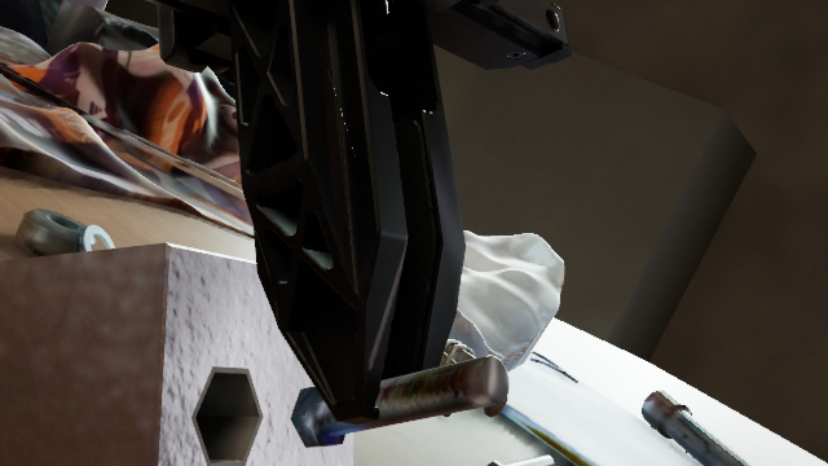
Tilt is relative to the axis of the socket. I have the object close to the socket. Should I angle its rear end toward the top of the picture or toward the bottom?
Bottom
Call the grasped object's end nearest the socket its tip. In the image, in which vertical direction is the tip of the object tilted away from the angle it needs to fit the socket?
Down
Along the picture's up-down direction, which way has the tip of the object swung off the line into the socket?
Downward
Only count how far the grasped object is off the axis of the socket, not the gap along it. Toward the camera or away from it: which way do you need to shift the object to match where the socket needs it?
Toward
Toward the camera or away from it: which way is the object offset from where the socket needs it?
Away
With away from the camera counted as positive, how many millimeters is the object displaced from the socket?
8 mm
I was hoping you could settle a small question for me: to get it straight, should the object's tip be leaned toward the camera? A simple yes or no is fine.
Yes
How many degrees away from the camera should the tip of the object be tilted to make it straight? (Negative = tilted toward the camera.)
-11.2°
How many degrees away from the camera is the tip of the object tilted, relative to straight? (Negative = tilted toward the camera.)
11.2°
